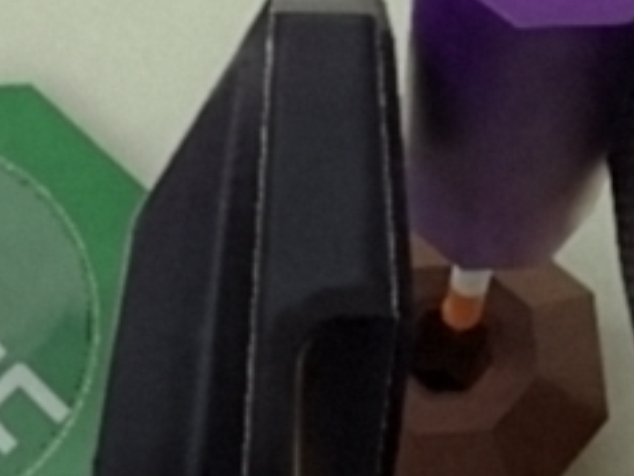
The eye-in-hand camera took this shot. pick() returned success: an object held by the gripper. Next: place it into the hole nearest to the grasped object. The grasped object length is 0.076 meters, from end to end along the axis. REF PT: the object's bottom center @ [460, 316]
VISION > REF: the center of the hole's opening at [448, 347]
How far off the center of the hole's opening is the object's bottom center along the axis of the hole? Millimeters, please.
Can't tell exactly when looking along the axis: probably 4 to 21 mm. A side view would settle it.
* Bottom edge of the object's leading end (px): [461, 333]
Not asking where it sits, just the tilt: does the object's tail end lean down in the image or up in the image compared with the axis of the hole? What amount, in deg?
Up, 5 deg
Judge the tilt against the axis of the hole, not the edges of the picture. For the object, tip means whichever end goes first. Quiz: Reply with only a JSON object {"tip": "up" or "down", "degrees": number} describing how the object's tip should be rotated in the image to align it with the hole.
{"tip": "up", "degrees": 5}
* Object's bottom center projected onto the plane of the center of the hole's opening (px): [455, 331]
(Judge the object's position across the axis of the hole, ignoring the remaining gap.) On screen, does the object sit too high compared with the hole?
Yes
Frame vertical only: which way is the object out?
Toward the top
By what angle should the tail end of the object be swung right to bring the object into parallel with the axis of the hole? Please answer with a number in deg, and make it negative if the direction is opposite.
-1
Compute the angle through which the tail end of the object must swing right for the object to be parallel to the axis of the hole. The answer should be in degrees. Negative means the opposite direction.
-1
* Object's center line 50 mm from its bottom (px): [512, 110]
